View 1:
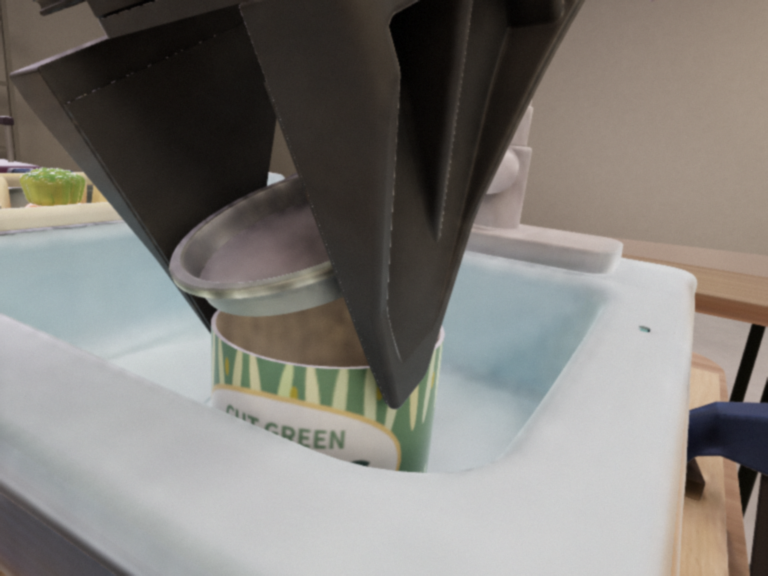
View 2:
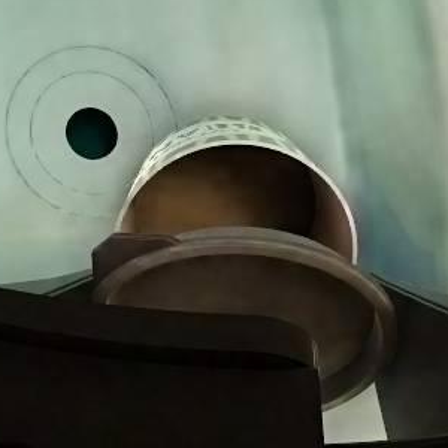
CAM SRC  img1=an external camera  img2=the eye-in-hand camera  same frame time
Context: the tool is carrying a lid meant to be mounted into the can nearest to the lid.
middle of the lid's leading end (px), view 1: [314, 247]
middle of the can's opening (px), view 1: [330, 320]
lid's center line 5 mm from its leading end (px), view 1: [307, 230]
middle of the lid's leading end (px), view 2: [241, 319]
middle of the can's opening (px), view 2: [236, 258]
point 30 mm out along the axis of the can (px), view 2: [246, 305]
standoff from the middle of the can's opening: 20.9 mm
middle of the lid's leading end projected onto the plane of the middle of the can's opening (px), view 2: [235, 285]
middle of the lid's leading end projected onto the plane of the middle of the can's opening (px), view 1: [310, 326]
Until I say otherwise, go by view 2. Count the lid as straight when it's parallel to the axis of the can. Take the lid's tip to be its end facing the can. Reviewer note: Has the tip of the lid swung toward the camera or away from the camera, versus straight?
The tip has swung 23.1° toward the camera.
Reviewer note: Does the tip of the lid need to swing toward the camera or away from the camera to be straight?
The tip needs to swing 23.1° away from the camera.
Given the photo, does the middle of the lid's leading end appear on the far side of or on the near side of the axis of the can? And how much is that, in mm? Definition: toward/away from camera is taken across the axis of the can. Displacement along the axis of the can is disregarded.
far side, 7.4 mm
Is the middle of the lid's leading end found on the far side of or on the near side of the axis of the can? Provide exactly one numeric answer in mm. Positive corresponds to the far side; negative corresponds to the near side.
7.4
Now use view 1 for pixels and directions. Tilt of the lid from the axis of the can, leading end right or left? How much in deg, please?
right, 21.1°
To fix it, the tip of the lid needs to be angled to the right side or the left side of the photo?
It needs to be angled to the left side.
